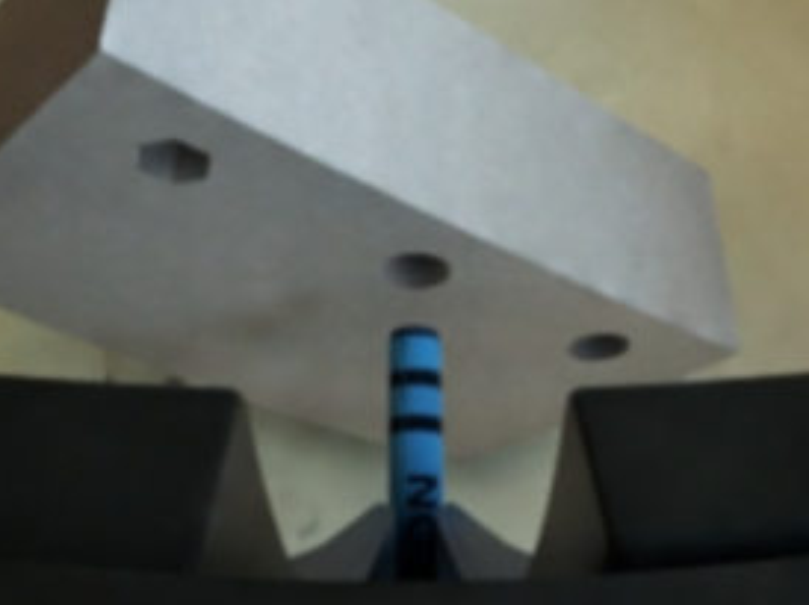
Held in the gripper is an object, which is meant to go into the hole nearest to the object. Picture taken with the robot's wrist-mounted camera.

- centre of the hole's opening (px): (414, 271)
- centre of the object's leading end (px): (414, 332)
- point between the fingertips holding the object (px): (412, 526)
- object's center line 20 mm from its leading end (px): (415, 460)
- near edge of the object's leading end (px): (414, 324)
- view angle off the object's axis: 72 degrees

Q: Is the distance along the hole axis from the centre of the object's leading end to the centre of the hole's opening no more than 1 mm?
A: no
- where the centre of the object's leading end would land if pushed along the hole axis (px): (413, 270)
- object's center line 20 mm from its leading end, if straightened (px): (415, 454)
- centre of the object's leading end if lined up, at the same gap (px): (415, 333)

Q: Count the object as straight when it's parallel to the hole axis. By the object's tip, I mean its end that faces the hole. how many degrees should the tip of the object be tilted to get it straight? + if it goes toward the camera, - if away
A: -8°

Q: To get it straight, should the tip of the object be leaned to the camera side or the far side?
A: Lean it 8° to the far side.

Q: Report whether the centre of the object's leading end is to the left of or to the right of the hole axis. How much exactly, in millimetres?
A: 0.1 mm left
